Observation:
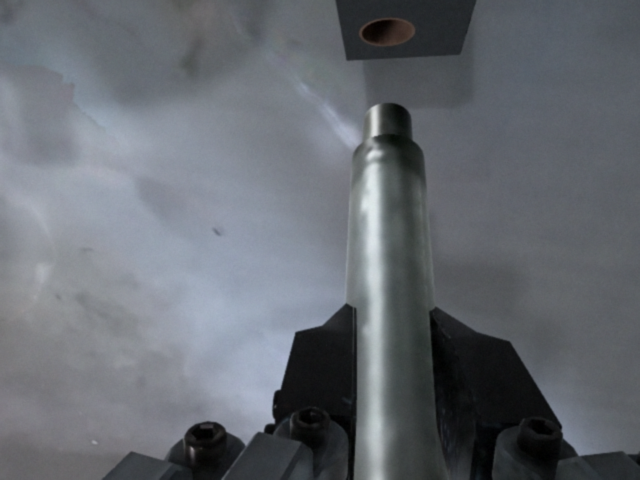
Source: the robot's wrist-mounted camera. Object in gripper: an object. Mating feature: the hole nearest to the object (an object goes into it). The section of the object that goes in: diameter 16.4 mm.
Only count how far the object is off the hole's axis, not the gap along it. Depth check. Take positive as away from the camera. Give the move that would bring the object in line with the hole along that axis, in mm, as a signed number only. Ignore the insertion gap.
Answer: +1.5
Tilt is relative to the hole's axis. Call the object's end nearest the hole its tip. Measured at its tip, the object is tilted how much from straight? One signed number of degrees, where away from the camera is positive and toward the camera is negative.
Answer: +31°
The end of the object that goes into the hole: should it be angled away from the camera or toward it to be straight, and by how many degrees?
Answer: Toward the camera, 31°
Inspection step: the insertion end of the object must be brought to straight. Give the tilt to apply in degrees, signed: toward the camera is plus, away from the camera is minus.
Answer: 31°
